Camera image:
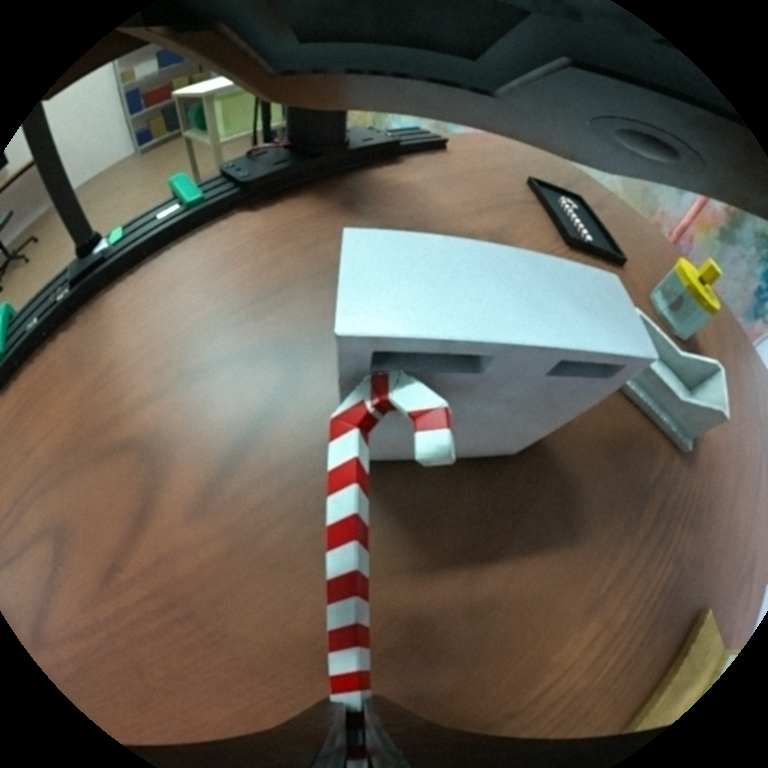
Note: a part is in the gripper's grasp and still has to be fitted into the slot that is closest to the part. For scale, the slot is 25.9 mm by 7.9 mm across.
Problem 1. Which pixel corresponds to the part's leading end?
(389, 377)
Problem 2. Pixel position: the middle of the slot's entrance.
(433, 363)
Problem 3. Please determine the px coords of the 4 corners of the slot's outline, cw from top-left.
(372, 350), (496, 355), (482, 373), (369, 370)
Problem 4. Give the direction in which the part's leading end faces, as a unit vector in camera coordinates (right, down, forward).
[-0.01, -0.91, 0.42]
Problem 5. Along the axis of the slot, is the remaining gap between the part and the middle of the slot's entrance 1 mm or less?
Yes
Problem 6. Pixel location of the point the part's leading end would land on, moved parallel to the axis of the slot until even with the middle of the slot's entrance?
(388, 374)
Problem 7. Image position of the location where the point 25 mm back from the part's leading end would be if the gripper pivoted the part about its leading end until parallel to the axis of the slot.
(394, 495)
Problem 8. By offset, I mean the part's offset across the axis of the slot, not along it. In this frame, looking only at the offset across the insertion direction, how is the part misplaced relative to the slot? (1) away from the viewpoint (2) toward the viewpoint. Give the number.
1
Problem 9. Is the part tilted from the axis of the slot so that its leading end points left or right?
Right
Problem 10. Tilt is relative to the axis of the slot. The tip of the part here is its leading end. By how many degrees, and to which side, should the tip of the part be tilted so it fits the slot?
2° to the left
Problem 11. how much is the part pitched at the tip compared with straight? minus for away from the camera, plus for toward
+2°
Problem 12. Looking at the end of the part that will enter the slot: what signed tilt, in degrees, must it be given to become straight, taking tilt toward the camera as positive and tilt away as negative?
-2°
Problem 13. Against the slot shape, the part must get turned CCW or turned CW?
CW
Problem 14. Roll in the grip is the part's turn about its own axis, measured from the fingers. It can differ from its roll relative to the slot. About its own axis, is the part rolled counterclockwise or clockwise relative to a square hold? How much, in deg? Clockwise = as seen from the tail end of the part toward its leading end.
25° counterclockwise
